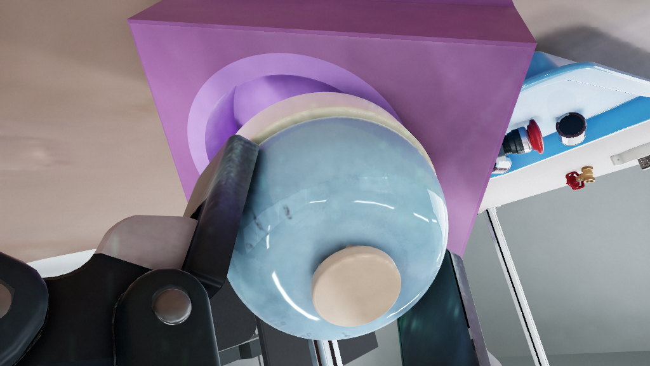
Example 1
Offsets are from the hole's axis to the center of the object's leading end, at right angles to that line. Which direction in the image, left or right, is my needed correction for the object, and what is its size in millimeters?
Left, 11.4 mm
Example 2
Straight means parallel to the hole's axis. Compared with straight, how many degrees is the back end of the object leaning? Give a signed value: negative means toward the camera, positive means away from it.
-21°
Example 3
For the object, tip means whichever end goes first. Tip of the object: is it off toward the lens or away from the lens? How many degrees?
Away from the lens, 21°
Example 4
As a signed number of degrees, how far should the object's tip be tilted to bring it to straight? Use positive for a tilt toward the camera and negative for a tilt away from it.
+21°
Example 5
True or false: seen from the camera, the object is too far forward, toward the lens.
True
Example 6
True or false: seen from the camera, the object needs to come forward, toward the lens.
False
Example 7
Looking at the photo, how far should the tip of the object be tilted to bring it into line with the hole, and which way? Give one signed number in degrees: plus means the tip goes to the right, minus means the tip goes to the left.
16°
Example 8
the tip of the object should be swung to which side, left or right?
right
